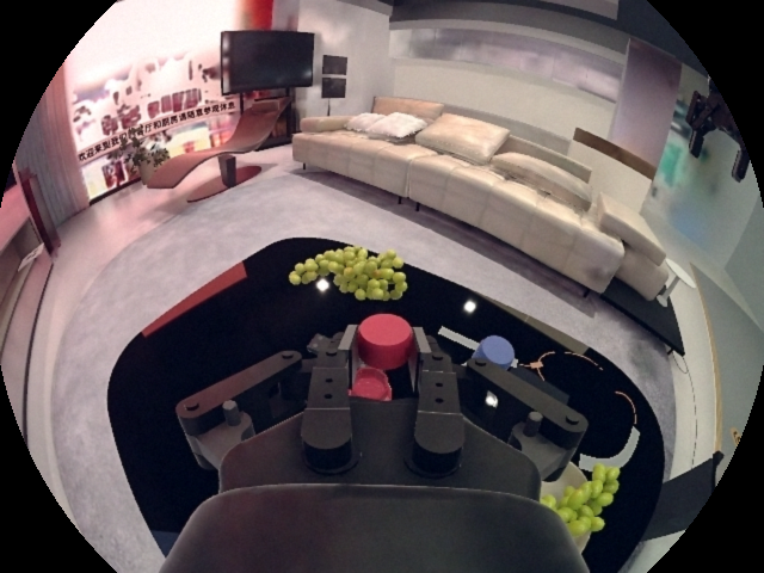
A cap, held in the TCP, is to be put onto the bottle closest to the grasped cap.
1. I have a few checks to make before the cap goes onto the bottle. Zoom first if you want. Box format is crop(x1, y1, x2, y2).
crop(310, 300, 440, 430)
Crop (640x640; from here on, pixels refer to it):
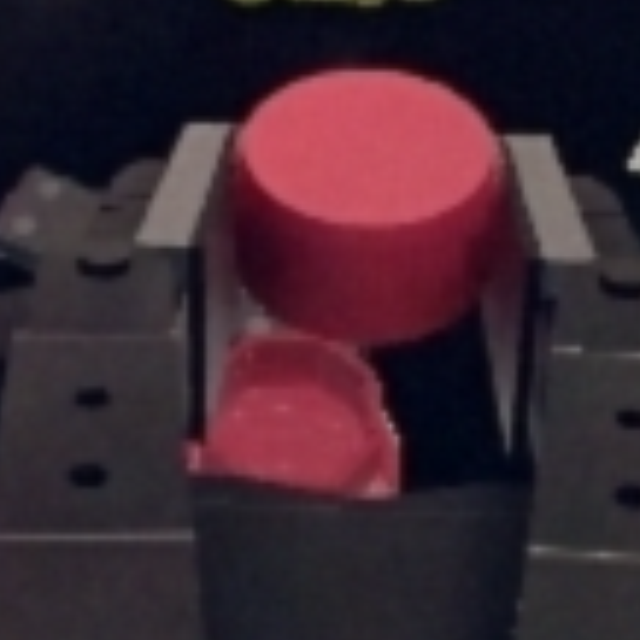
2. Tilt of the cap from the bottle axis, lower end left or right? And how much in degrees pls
4 degrees right
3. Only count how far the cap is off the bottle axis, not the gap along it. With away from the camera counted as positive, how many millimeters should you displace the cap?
-7.8 mm
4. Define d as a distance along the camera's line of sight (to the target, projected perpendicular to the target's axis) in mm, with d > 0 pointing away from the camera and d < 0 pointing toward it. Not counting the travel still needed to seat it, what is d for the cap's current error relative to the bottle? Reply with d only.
7.8
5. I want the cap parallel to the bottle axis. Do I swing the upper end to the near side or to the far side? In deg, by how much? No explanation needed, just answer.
11 degrees to the near side
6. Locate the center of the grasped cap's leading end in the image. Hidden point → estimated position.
(364, 249)
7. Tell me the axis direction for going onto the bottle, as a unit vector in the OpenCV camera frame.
[-0.08, 0.75, 0.66]
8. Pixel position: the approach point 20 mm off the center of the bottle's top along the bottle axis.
(297, 328)
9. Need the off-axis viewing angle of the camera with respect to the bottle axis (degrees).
28
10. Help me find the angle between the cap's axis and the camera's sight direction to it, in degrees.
47
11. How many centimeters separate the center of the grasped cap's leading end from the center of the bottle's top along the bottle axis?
2.65 cm
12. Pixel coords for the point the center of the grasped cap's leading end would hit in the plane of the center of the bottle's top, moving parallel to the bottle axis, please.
(347, 363)
